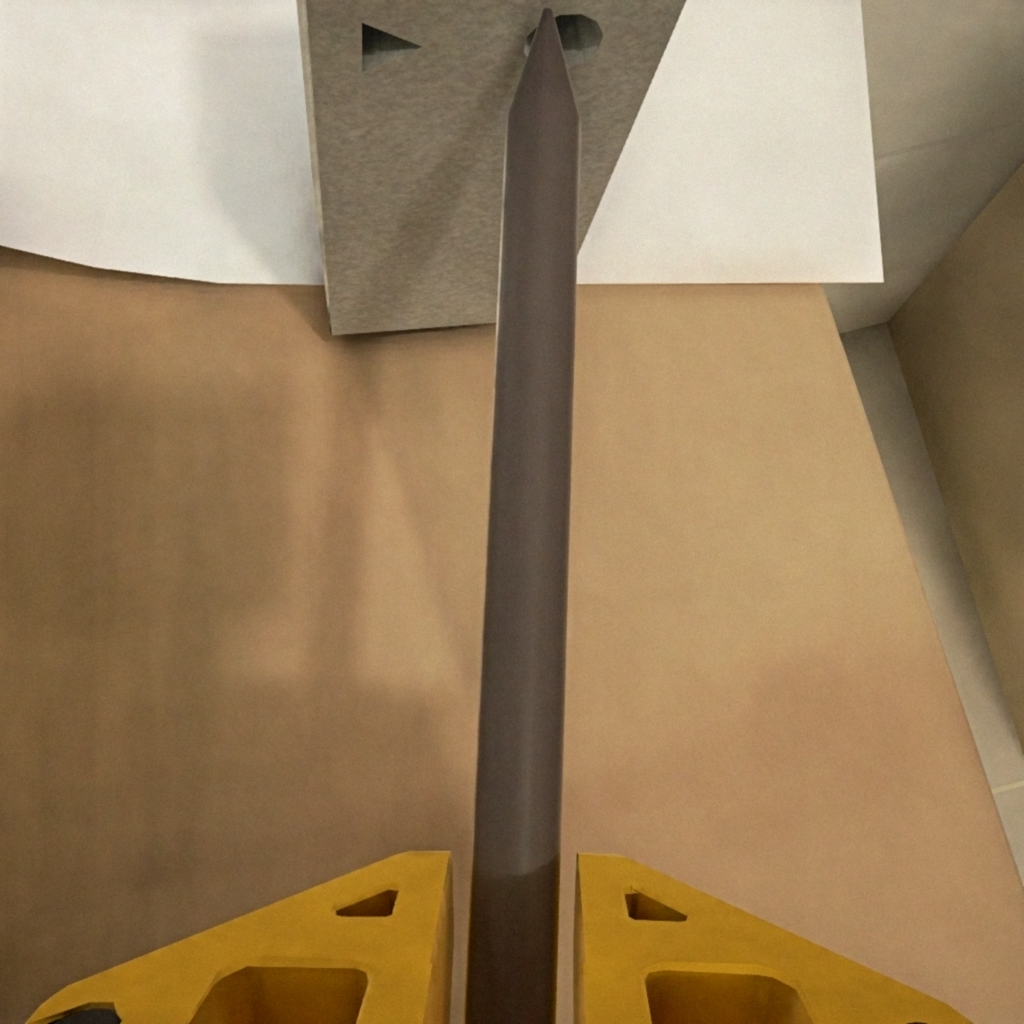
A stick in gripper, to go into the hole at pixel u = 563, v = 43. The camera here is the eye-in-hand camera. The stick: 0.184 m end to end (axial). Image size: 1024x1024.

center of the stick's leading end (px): (547,8)
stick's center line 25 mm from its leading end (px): (540,206)
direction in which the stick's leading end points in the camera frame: [0.04, -0.97, 0.22]
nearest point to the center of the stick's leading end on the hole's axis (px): (565,54)

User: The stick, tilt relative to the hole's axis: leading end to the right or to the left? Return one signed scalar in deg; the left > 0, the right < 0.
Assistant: -11

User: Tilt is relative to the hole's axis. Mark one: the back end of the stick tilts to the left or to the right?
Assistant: left

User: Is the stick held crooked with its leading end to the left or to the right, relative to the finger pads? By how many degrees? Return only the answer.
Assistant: 1° right

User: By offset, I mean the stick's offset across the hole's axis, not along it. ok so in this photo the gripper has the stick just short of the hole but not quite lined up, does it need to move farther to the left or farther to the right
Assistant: farther to the right

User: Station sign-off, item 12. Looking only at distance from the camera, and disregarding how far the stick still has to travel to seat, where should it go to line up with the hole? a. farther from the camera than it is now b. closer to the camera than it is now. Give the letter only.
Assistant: a

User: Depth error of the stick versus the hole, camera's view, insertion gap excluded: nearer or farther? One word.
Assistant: nearer
